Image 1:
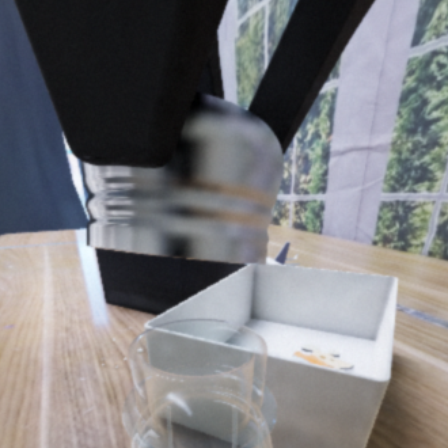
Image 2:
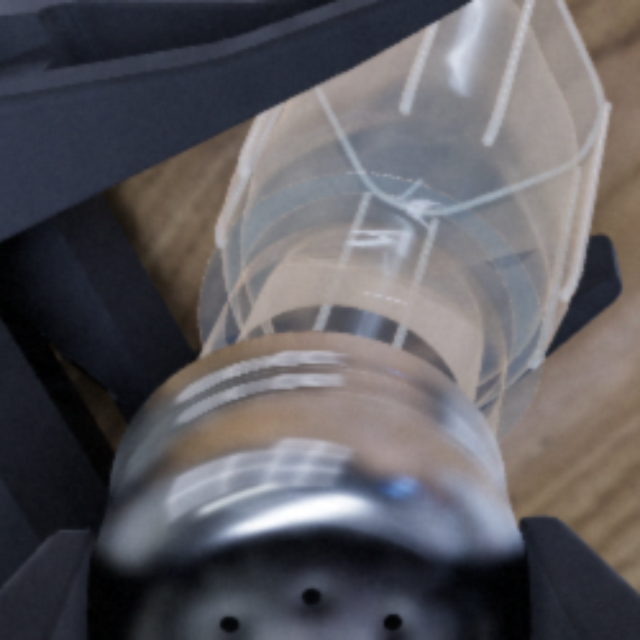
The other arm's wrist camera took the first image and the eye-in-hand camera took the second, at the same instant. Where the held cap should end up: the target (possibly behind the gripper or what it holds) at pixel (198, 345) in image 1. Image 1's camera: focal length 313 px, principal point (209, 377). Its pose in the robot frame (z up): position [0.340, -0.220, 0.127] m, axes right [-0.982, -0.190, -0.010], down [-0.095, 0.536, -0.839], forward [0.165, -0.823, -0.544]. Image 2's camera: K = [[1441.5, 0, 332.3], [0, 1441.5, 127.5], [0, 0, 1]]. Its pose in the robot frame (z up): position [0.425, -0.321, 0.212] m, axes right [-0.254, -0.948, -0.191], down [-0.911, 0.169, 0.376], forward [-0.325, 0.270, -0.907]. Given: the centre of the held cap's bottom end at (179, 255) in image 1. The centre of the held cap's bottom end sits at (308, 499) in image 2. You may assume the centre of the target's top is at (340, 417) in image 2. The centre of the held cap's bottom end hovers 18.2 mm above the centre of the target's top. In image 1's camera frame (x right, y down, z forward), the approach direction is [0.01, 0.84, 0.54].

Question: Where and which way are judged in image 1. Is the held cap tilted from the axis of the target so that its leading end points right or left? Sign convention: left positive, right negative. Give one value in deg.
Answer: +7

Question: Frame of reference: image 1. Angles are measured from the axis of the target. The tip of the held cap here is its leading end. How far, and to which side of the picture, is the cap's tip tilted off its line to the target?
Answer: 7° to the left
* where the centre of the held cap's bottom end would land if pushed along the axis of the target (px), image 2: (347, 384)
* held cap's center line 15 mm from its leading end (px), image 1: (184, 163)
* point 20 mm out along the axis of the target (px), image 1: (195, 247)

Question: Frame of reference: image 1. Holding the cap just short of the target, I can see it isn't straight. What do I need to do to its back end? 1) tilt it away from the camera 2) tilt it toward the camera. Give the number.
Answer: 2

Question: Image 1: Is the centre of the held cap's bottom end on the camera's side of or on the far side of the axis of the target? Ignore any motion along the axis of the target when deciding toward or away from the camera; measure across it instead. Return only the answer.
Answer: far side

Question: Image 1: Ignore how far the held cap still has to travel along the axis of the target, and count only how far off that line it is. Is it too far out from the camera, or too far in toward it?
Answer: Too far out from the camera, 2.5 mm.

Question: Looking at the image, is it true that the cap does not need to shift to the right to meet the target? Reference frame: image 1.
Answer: No

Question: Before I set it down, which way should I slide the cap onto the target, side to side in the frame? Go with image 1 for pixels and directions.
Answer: Right
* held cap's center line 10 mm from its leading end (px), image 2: (309, 581)
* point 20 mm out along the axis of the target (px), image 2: (296, 550)
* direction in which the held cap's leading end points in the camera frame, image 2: [-0.03, -0.40, 0.92]
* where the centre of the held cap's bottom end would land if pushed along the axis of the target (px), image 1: (184, 340)
